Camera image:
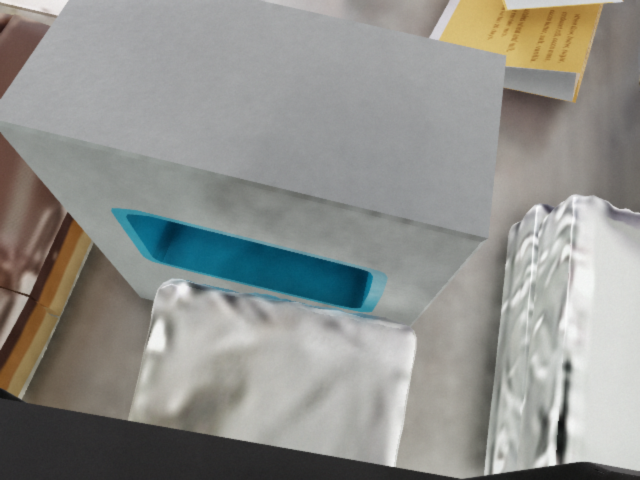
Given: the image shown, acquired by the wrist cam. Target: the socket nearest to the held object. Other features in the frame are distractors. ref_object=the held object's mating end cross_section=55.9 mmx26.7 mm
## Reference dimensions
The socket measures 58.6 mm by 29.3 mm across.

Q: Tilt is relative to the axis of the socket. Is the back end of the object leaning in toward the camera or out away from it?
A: away
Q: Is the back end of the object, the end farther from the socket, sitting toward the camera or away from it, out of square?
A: Away from it
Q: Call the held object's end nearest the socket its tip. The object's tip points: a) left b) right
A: a
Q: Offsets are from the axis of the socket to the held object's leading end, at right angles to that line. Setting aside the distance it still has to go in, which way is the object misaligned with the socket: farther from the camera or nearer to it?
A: Nearer
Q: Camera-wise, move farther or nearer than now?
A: Farther
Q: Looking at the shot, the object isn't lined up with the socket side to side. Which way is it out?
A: Right
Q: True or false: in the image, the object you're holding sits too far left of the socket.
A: False
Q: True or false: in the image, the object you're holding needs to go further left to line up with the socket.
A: True
